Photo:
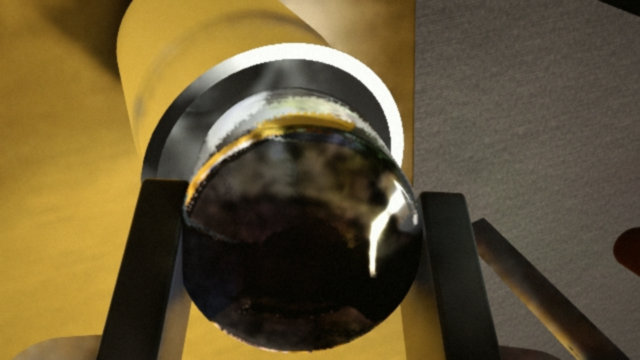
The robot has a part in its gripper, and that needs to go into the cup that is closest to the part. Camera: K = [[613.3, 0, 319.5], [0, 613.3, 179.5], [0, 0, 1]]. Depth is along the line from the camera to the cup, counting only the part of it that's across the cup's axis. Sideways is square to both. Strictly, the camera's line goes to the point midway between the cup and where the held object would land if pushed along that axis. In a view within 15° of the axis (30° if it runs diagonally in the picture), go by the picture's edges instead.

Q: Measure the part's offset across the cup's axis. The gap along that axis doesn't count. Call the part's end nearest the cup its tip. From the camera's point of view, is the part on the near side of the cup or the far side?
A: The near side.
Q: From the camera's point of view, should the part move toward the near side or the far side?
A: Toward the far side.
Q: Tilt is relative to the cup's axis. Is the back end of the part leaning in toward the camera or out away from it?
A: toward
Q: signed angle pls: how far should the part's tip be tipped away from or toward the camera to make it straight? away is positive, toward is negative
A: -18°
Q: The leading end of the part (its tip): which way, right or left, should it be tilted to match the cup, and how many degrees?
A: Left, 8°
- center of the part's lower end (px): [292, 182]
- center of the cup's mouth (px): [280, 173]
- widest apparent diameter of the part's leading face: 194 px
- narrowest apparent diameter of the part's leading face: 181 px
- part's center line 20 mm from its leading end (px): [299, 225]
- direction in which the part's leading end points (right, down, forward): [-0.09, -0.35, 0.93]
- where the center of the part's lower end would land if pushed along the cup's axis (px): [274, 153]
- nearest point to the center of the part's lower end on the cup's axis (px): [298, 202]
